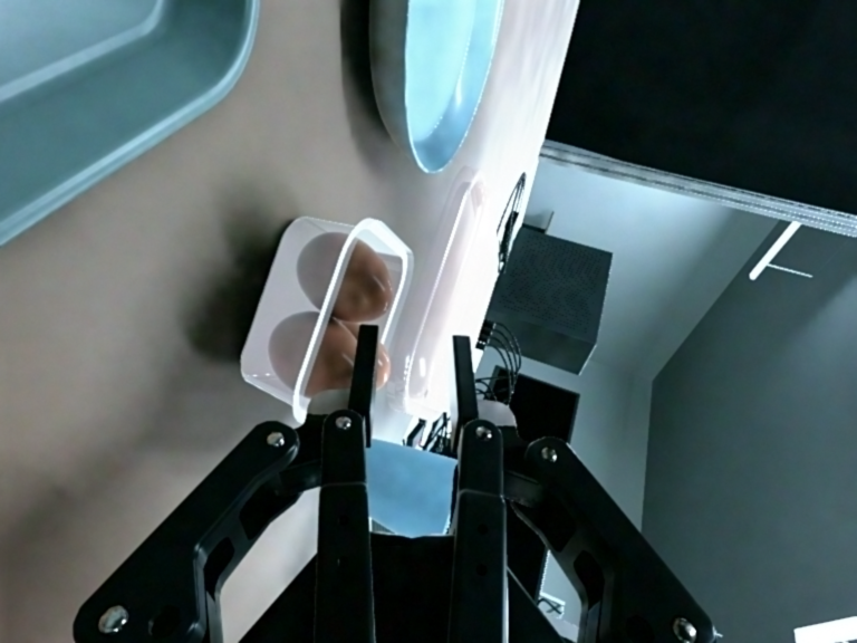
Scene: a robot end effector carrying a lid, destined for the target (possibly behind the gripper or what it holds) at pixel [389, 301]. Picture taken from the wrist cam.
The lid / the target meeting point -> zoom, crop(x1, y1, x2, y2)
crop(270, 40, 650, 420)
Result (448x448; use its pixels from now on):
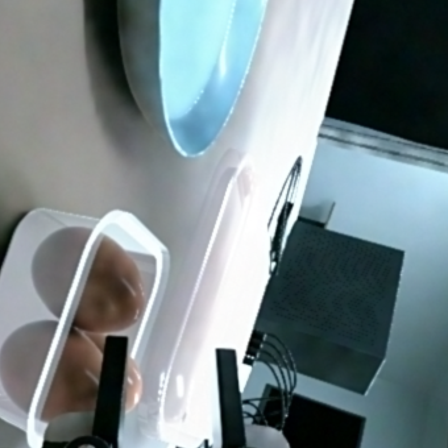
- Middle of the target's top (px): (141, 308)
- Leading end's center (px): (207, 315)
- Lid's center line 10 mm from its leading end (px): (231, 322)
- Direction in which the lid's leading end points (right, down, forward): [-0.93, -0.26, 0.25]
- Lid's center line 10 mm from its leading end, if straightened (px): (231, 323)
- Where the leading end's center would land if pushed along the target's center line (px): (137, 292)
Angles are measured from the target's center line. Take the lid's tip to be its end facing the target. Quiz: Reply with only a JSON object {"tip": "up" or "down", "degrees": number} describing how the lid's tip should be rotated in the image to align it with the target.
{"tip": "up", "degrees": 3}
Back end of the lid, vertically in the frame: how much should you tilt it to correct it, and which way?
3°, down
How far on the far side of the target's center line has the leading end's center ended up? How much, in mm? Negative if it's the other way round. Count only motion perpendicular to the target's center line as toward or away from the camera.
-11.5
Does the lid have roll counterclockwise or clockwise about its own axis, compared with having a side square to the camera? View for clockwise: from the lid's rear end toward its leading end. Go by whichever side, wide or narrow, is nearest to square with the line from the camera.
Clockwise
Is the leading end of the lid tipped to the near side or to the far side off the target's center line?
Far side
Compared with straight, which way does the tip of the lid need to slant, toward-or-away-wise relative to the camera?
Toward the camera
